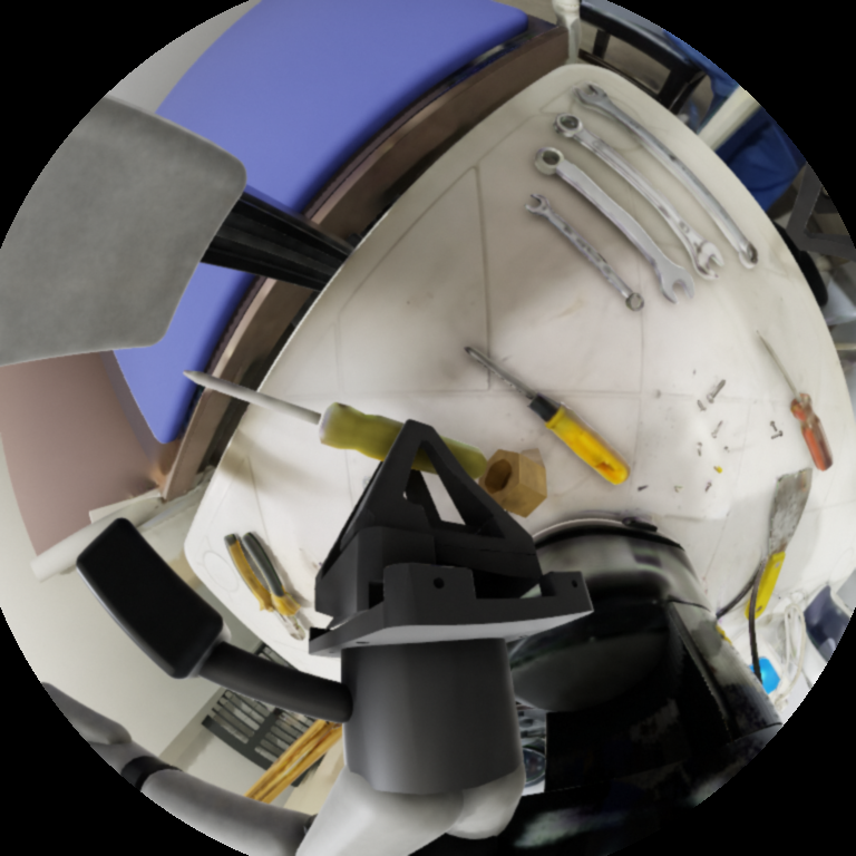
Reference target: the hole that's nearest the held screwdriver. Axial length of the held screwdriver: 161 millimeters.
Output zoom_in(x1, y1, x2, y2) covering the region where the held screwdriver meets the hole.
zoom_in(330, 360, 540, 570)
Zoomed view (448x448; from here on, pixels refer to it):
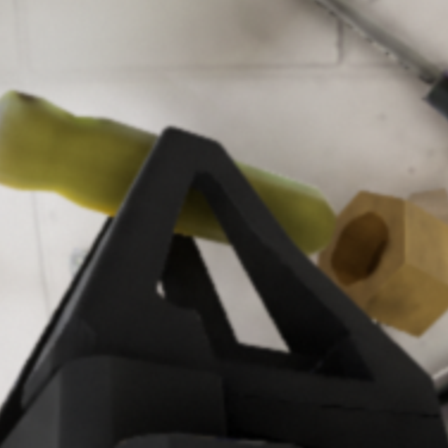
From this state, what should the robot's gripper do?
Tilt the held screwdriver's rear end 9 deg toward the top of the picture and 4 deg to the near side, pivoting on its leading end. Then push it straight in.
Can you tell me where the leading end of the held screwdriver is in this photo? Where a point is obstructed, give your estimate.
(323,229)
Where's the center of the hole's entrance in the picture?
(359,248)
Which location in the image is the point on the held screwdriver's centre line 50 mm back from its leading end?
(147,177)
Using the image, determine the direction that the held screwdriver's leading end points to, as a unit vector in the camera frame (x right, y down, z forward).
[0.88, 0.29, 0.39]
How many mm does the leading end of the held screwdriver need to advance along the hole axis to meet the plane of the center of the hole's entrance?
14.3 mm
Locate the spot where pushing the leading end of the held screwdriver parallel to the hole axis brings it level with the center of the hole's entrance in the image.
(359,248)
